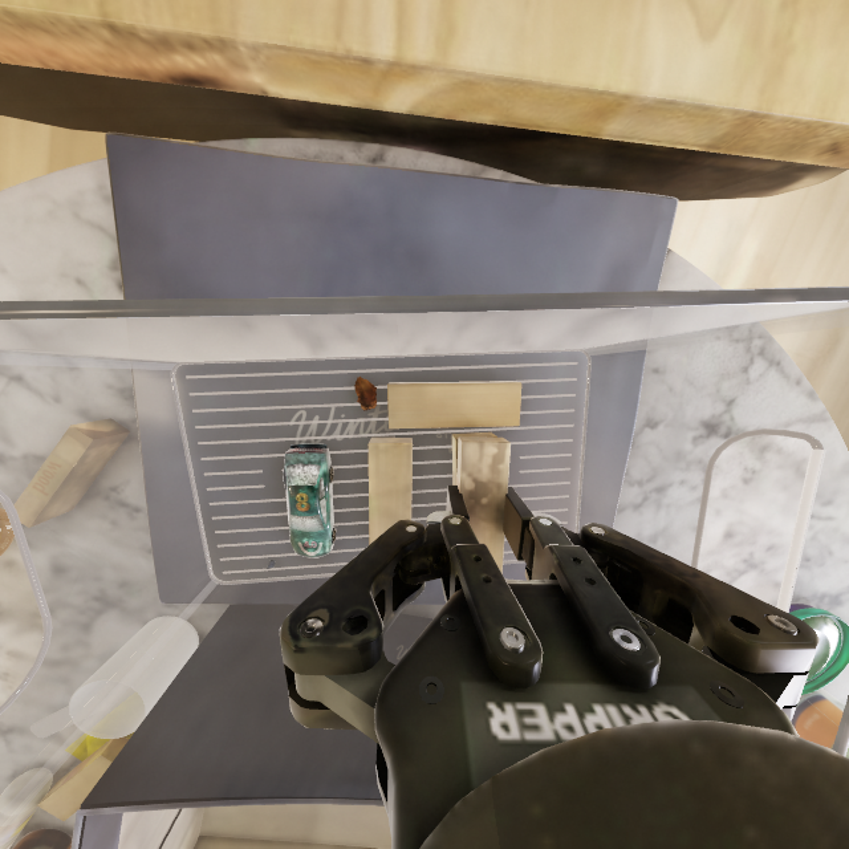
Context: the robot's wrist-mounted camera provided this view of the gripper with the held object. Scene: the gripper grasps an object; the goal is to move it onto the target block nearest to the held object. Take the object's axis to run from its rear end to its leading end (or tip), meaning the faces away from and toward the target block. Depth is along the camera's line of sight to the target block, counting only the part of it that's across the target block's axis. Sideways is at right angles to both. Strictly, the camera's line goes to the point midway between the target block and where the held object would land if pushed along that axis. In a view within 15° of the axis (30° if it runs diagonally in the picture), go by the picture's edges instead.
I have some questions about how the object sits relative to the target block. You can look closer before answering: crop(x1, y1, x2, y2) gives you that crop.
crop(390, 410, 600, 620)
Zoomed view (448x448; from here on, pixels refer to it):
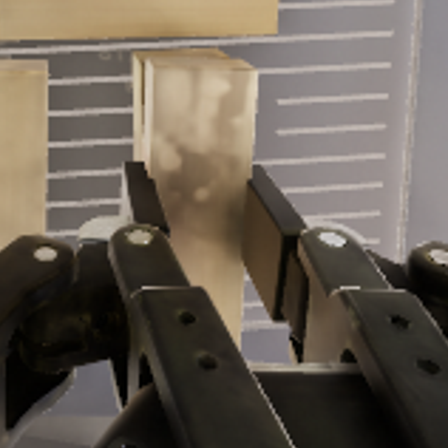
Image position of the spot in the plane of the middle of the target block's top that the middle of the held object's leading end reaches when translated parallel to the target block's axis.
(181, 184)
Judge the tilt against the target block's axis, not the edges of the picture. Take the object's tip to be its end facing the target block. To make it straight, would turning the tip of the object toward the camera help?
Yes
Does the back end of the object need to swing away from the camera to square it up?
Yes
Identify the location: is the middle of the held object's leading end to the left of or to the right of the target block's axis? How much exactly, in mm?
Left, 0.5 mm
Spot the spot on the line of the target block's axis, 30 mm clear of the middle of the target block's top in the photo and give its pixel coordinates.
(217, 246)
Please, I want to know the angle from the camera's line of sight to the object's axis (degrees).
25 degrees
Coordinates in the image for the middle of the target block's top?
(186, 190)
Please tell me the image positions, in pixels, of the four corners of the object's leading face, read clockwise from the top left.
(145, 56), (241, 58), (225, 324), (135, 323)
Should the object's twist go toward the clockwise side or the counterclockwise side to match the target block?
counterclockwise
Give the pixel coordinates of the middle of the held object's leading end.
(186, 194)
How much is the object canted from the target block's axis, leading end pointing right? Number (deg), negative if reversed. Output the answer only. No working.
1
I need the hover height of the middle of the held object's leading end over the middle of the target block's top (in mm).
6.4 mm
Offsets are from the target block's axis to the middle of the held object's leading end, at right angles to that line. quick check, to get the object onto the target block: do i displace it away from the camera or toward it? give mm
away from the camera, 2.5 mm
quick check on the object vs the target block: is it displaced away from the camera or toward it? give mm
toward the camera, 2.5 mm
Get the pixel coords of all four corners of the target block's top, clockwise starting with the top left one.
(138, 61), (233, 57), (230, 309), (142, 315)
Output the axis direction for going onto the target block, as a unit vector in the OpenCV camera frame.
[-0.06, -0.19, 0.98]
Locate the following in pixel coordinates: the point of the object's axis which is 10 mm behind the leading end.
(194, 210)
